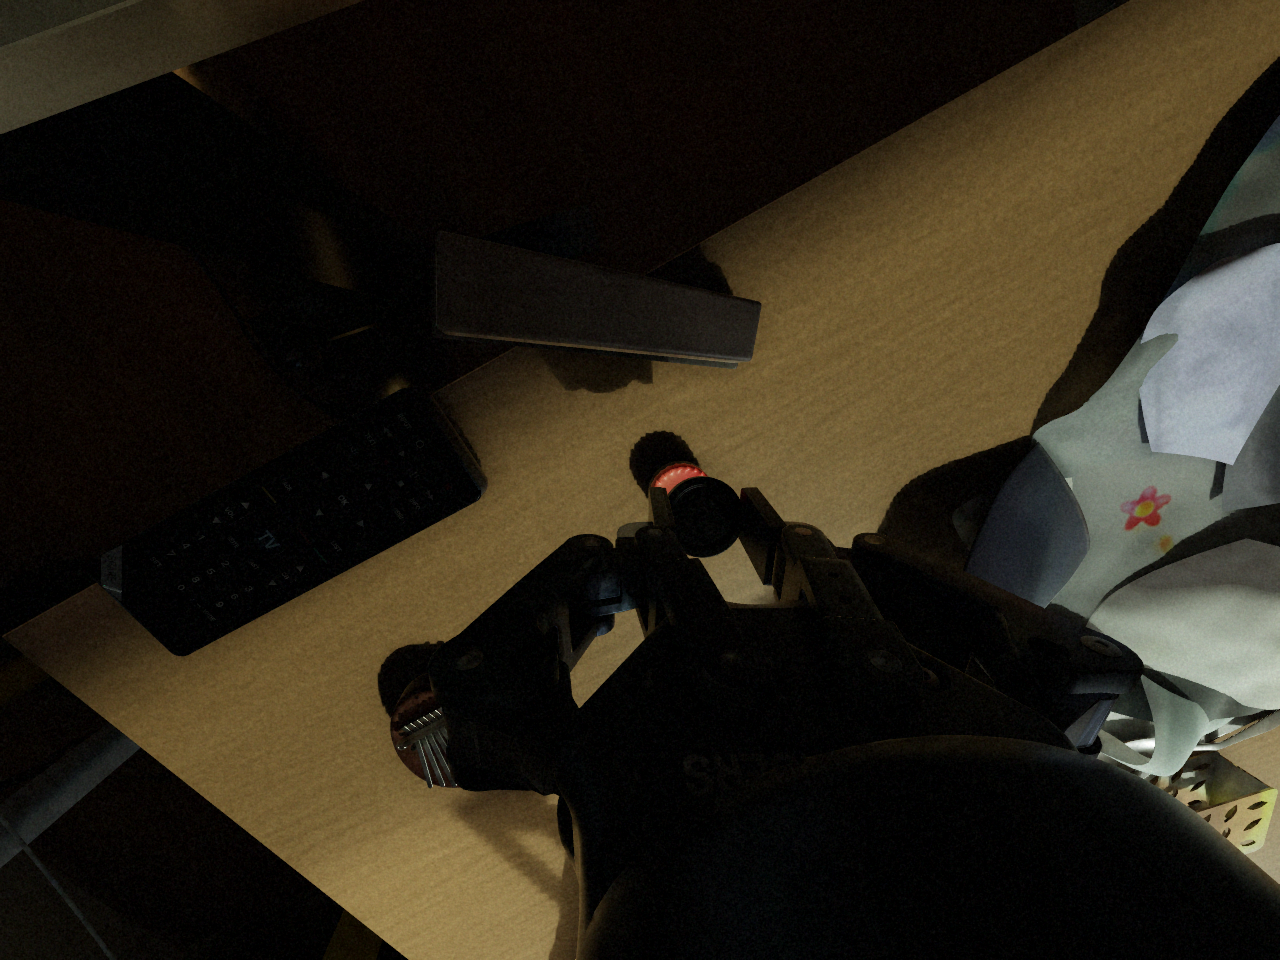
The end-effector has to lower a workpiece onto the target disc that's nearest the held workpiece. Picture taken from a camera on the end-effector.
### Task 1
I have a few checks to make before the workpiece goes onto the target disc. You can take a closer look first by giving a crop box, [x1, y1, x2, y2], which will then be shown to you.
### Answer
[600, 400, 780, 580]
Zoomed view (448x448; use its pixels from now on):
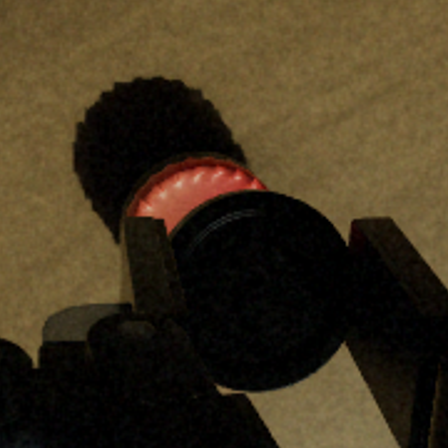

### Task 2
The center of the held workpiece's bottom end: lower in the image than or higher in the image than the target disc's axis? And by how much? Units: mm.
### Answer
Higher, 4.2 mm

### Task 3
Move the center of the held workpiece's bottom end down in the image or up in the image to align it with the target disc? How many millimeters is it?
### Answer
Down, 4.2 mm

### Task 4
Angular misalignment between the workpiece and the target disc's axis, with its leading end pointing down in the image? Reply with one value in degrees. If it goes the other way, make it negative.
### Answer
13

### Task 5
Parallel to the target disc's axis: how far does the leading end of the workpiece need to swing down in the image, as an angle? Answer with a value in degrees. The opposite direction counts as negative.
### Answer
-13

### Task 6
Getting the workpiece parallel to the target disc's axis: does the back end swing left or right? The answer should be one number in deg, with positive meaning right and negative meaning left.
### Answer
3

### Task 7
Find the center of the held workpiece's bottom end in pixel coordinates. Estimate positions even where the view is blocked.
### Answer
(250, 286)

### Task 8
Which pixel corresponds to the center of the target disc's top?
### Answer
(206, 243)

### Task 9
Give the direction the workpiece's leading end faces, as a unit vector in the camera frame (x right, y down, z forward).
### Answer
[-0.04, -0.06, 1.00]

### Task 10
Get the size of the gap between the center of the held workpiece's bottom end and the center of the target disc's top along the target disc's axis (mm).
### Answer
34.2 mm

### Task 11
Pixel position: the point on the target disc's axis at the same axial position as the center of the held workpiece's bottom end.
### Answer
(247, 310)

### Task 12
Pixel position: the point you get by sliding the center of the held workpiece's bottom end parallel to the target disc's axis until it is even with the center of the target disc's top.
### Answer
(208, 222)
